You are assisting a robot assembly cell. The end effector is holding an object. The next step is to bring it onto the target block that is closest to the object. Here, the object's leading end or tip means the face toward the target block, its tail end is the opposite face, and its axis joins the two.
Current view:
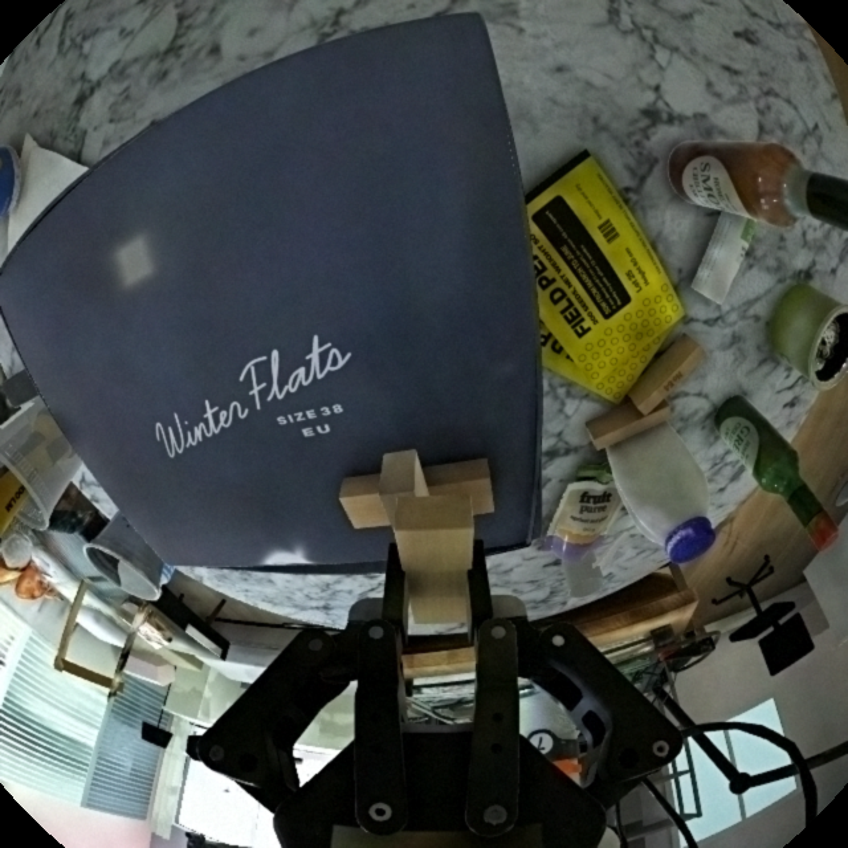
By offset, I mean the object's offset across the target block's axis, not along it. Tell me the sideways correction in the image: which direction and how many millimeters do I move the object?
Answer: Left, 9 mm
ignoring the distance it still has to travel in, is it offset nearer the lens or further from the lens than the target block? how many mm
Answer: nearer the lens, 12 mm
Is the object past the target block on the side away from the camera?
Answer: No
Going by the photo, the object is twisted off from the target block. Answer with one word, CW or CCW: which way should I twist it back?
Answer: CCW
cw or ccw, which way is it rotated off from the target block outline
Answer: cw
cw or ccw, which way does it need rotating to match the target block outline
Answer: ccw
